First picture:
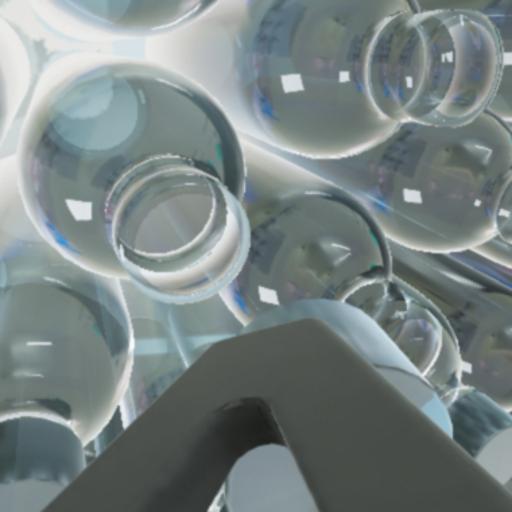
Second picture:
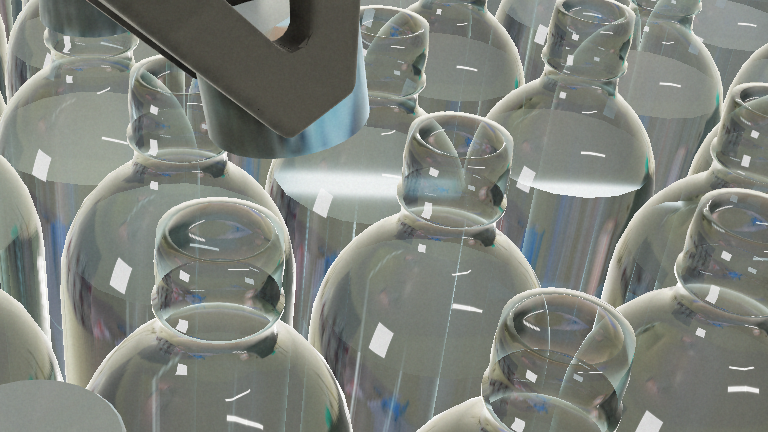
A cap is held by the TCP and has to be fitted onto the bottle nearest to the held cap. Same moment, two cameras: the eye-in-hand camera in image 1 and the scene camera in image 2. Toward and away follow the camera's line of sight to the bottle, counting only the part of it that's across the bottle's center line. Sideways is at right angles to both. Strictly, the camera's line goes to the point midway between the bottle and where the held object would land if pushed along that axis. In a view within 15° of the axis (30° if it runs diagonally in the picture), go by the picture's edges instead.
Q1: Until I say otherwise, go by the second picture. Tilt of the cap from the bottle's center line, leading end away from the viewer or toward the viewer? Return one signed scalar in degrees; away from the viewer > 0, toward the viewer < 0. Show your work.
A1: If it were straight, the cap would be seen about 62° from end-on
It's seen about 63° from end-on
Its rear end leans 63 - 62 = 1° away from the viewer, so its leading end points toward the viewer
Final answer: -1
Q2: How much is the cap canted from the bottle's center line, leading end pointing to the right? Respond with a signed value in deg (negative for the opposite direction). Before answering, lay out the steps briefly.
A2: Leading end at (288, 118)
10 mm back along its center line: (280, 65)
If it were straight, that would be at (292, 65)
The difference has a component of 11.7 px to the left
At about 6.01 px/mm, that's 11.7 / 6.01 = 1.9 mm
Its rear end leans asin(1.9 / 10) = 11° that way, so its leading end points to the right
Final answer: 11
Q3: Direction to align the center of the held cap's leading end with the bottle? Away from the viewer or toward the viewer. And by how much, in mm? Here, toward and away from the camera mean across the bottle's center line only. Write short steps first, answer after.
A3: The second picture: leading end at (288, 118), bottle at (220, 230)
The first picture: leading end at (304, 385), bottle at (189, 245)
Let g be the gap along the axis, d the offset away from the second picture's camera, and s the offset to the right in the second picture
s ≈ 11.3 mm
In the second picture it looks 19.6 mm out along the axis: 0.83 g + 0.56 d - 0.02 s = 19.6
In the first picture it looks 26.6 mm out along the axis: 0.44 g - 0.67 d + 0.59 s = 26.6
Solving: g = 30.5 mm, d = -9.7 mm
Final answer: Away, 9.7 mm
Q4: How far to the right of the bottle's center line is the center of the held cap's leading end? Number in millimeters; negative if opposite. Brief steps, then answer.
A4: Leading end at (288, 118), bottle at (220, 230)
Gap along the axis ≈ 30.3 mm
Pushed straight on, it lands at (279, 262)
Its miss has a component of 60.1 px to the right
Scale that way ≈ 5.31 px/mm
Offset = 60.1 / 5.31 = 11.3 mm
Final answer: 11.3
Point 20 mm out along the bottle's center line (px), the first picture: (223, 293)
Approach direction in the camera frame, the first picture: [-0.43, -0.31, 0.85]
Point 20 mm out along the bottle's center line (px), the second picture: (223, 139)
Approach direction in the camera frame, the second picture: [-0.10, 0.84, 0.54]
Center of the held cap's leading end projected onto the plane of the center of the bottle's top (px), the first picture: (235, 293)
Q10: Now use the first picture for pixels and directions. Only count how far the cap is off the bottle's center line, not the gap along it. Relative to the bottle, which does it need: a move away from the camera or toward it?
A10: toward
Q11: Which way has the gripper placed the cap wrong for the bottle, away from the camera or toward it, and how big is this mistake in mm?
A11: Away from the camera, 14.8 mm.
